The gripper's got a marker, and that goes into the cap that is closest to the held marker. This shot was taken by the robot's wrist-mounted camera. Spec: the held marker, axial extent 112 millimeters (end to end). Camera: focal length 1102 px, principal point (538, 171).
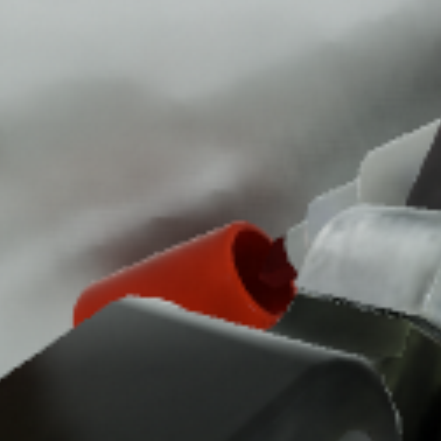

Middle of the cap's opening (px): (263, 271)
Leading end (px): (267, 273)
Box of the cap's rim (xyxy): [232, 229, 293, 315]
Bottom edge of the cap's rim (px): (285, 313)
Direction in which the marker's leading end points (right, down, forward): [-0.87, 0.36, 0.34]
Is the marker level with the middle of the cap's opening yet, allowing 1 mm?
Yes
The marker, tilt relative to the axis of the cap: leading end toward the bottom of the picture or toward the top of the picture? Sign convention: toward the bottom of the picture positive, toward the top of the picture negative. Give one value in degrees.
-4.1
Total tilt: 7.1°
